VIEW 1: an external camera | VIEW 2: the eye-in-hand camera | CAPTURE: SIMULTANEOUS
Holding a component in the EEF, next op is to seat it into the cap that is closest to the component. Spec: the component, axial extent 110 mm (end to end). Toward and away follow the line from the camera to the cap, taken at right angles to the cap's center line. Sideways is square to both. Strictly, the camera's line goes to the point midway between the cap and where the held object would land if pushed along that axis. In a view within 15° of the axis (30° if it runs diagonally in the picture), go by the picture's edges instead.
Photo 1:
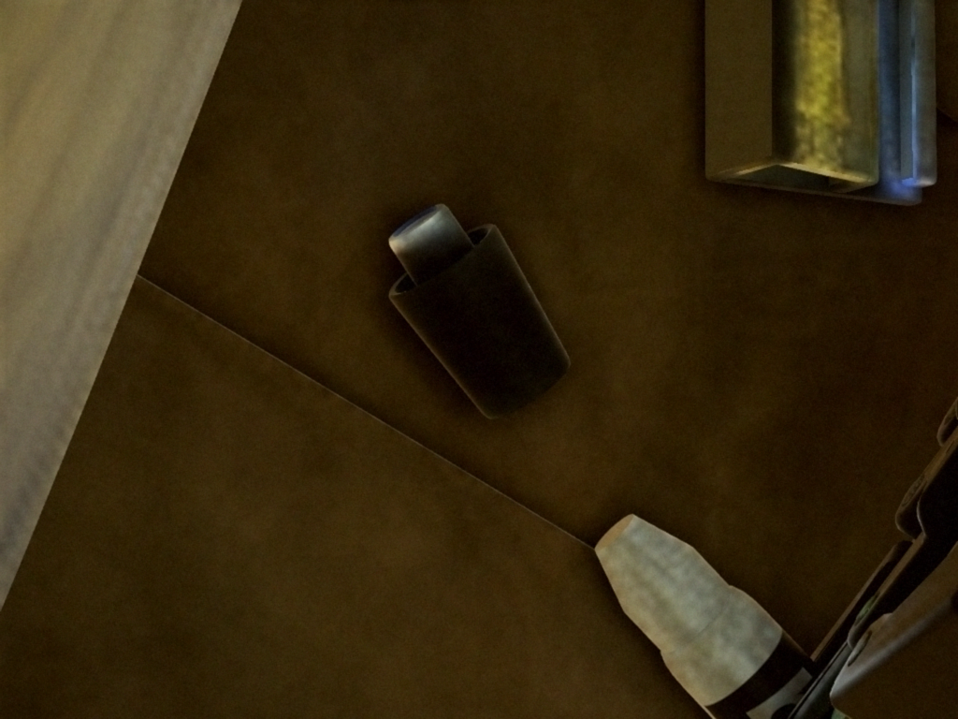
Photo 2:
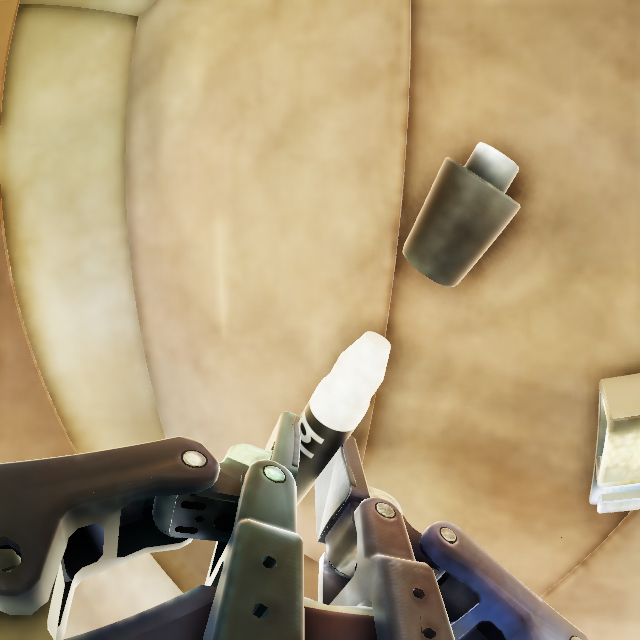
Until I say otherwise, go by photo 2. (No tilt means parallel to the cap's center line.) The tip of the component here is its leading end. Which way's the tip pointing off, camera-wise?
Away from the camera.

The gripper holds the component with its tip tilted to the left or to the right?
The tip is tilted to the left.

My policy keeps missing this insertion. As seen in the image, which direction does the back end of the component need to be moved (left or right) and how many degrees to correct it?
Left, 4 degrees

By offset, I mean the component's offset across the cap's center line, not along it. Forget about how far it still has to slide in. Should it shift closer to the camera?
Yes

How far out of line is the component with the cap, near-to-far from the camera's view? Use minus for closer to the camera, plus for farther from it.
+2 mm

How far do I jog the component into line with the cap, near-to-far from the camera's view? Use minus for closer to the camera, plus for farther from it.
-2 mm
